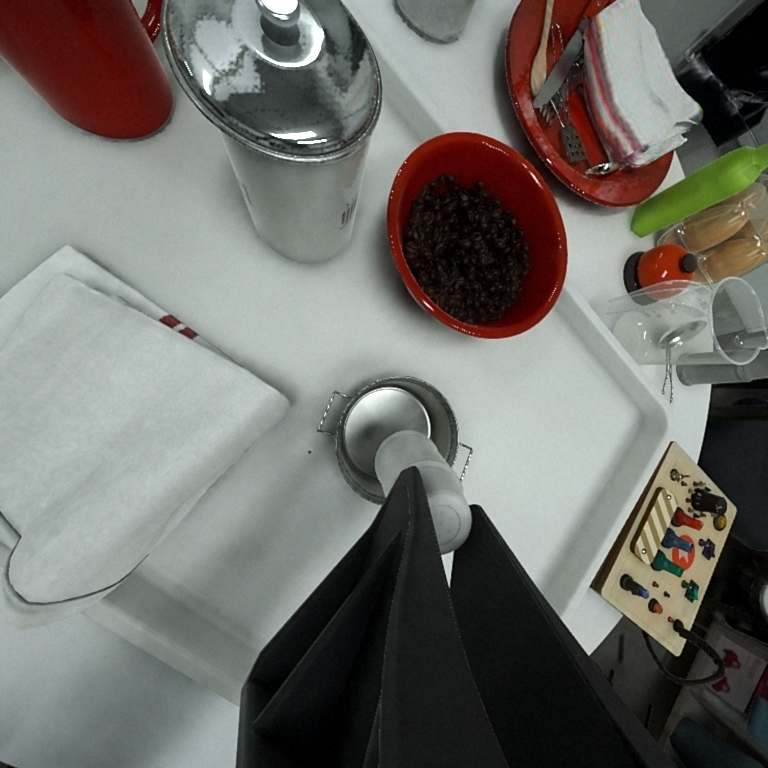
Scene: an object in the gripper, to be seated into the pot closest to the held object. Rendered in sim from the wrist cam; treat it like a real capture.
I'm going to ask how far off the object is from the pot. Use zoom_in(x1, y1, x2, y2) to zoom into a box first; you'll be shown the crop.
zoom_in(220, 290, 530, 600)
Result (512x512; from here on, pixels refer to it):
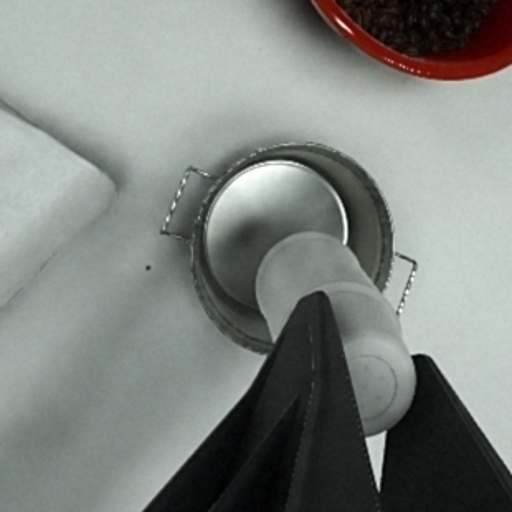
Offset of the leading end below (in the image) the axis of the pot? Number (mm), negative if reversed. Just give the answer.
12
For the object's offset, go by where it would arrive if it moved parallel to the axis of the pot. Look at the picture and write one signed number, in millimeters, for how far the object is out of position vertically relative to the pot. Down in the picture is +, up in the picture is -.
+12 mm
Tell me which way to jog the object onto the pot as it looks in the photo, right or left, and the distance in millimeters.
Right, 1 millimeter
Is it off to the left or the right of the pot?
left
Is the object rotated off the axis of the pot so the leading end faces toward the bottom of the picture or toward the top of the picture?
Up
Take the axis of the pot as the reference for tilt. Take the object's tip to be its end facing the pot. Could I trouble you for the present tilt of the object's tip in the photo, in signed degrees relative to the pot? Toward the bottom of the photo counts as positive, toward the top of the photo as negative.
-5°
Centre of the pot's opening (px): (300, 248)
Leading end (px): (309, 284)
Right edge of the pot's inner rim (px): (393, 244)
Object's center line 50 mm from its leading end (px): (342, 347)
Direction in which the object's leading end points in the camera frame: [-0.10, -0.05, 0.99]
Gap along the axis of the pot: 16 mm
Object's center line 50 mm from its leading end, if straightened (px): (366, 331)
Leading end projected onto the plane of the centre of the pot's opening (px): (297, 274)
